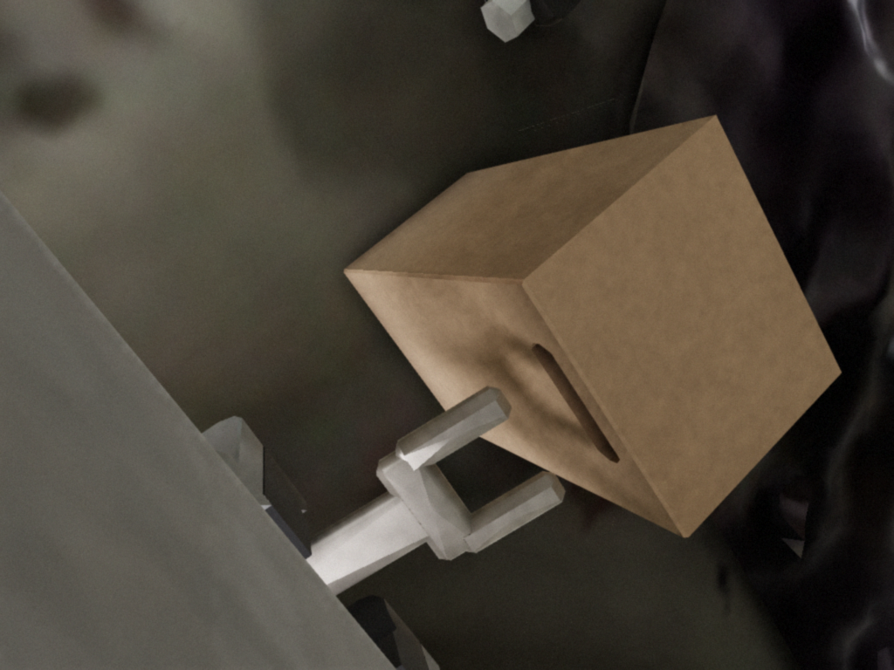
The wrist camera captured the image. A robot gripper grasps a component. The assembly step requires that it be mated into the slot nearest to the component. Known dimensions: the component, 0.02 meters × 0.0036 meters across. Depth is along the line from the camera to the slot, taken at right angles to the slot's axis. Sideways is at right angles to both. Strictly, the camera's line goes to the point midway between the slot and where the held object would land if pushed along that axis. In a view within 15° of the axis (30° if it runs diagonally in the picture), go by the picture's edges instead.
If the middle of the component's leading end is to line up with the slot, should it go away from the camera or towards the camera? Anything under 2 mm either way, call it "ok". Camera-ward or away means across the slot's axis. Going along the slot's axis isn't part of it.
ok
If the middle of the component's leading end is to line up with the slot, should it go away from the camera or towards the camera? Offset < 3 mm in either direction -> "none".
none
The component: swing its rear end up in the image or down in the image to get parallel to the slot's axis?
Down
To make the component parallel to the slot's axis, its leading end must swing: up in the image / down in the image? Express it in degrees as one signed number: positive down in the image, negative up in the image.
-12
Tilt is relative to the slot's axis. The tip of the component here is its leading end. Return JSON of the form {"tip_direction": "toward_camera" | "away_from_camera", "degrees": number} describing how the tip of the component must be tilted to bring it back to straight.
{"tip_direction": "away_from_camera", "degrees": 17}
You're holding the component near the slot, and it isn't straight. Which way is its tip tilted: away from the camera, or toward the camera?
toward
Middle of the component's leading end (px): [533, 440]
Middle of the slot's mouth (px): [576, 404]
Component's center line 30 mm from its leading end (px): [342, 555]
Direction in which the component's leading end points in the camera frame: [0.85, -0.52, -0.06]
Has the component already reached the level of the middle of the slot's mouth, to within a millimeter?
No
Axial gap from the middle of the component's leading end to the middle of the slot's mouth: 8 mm
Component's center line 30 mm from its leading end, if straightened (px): [359, 605]
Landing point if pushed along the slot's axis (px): [573, 403]
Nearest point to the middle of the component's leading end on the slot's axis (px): [535, 442]
